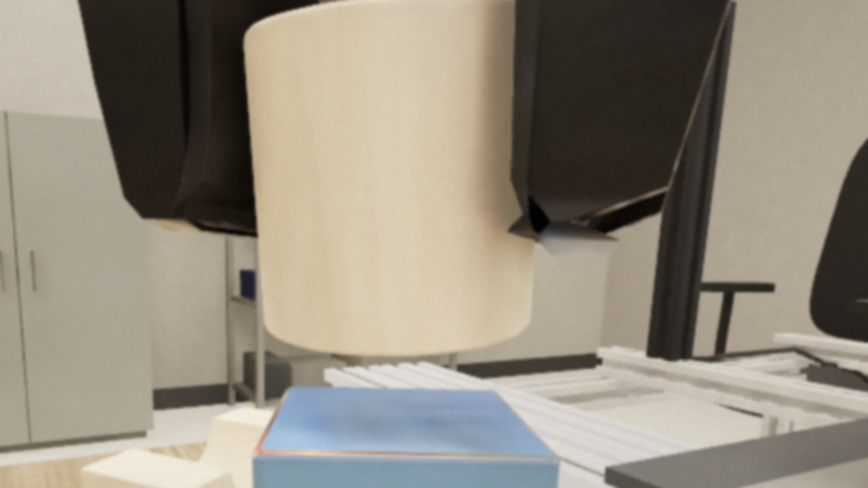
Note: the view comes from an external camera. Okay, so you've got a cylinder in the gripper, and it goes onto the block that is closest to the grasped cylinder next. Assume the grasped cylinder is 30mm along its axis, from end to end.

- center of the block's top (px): (396, 414)
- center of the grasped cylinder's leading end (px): (394, 318)
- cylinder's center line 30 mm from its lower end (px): (391, 23)
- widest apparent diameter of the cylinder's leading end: 264 px
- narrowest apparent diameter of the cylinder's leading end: 66 px
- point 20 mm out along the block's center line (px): (403, 239)
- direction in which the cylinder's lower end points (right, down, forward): [0.04, 0.95, 0.32]
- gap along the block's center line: 11.2 mm
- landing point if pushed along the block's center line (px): (391, 414)
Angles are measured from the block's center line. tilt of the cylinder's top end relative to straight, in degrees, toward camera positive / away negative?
+8°
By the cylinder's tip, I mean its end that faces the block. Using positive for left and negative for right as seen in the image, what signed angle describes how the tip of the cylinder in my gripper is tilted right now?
-3°
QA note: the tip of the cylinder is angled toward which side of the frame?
Right
